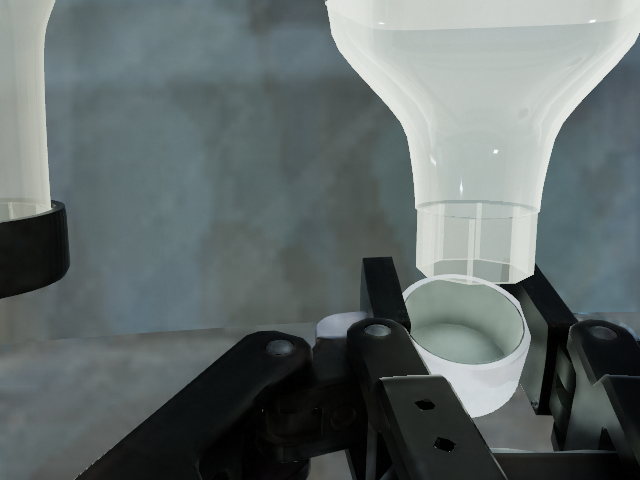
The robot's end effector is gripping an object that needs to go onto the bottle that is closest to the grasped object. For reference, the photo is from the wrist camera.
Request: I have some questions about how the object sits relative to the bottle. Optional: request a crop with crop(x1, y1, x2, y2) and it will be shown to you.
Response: crop(330, 190, 600, 460)
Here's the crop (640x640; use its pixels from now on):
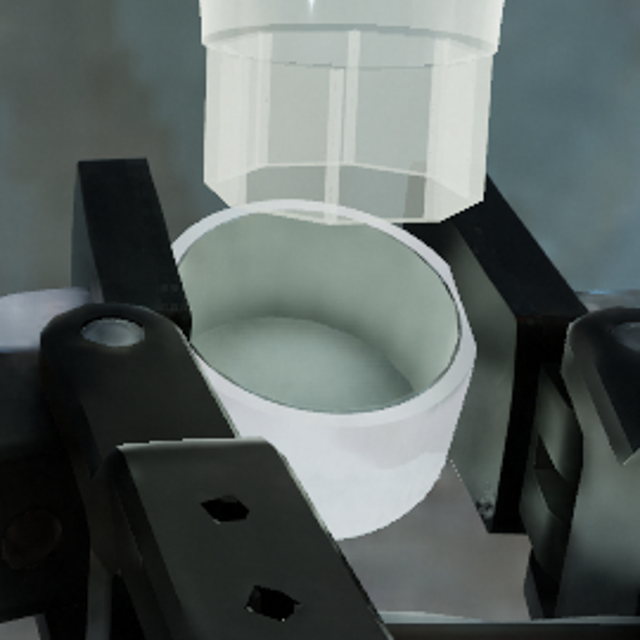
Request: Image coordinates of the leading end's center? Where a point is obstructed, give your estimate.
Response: [314, 304]
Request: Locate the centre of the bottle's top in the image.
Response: [340, 190]
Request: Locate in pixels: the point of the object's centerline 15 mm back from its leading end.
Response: [292, 411]
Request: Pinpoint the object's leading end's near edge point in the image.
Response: [298, 423]
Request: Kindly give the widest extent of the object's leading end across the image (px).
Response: 330 px
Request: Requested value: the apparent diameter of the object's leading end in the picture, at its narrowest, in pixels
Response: 222 px
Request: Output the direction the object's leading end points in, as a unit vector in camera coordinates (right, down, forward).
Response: [0.01, -0.79, -0.62]
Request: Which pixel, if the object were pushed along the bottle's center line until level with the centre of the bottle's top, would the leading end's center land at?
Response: [319, 188]
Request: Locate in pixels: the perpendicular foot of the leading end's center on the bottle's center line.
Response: [334, 307]
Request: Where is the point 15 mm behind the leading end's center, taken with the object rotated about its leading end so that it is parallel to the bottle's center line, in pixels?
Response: [307, 453]
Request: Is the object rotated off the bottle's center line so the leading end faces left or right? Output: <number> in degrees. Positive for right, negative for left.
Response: +6
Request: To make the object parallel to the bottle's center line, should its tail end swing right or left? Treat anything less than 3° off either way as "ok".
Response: right
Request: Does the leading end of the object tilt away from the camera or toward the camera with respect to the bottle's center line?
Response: toward
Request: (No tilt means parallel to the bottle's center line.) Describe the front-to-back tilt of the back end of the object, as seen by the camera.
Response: Leaning away from the camera
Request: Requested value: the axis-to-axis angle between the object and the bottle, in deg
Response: 27°
